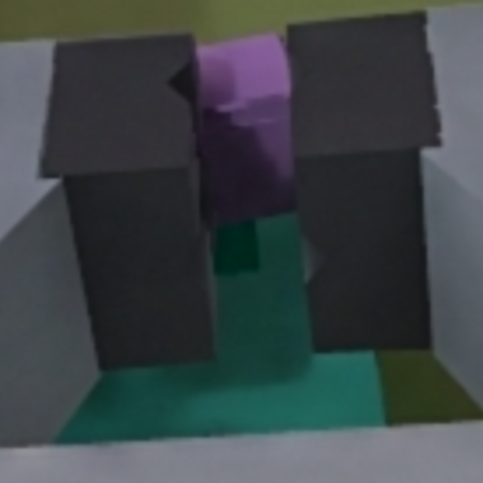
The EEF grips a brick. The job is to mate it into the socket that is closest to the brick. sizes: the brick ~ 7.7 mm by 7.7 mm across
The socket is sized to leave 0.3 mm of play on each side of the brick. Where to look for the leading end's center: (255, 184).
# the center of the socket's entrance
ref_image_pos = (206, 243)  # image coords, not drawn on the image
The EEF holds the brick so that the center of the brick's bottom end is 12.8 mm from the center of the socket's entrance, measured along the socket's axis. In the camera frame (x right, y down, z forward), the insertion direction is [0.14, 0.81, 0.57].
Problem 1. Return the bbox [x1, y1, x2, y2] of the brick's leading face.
[196, 141, 316, 229]
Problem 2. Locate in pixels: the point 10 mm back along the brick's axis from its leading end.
(242, 84)
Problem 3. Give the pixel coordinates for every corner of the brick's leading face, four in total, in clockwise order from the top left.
(196, 160), (295, 141), (316, 209), (213, 229)
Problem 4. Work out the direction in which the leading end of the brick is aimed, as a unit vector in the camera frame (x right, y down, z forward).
[0.15, 0.76, 0.63]
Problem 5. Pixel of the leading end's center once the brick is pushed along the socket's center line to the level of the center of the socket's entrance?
(269, 311)
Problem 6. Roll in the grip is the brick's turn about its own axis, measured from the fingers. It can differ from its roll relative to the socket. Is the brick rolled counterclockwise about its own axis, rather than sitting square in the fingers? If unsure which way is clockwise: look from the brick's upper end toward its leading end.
Yes
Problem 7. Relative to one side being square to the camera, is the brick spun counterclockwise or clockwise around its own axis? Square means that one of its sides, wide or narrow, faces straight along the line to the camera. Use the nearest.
Counterclockwise
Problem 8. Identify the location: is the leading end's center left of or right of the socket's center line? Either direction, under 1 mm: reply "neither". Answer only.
Right
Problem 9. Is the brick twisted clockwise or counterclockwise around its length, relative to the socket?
Counterclockwise
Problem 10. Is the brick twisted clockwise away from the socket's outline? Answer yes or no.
No
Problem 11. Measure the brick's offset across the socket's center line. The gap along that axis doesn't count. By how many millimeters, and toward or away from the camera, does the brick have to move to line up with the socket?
9 mm away from the camera.
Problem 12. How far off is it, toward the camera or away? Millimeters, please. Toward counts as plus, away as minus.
+9 mm
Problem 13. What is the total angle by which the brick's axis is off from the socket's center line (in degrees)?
4°
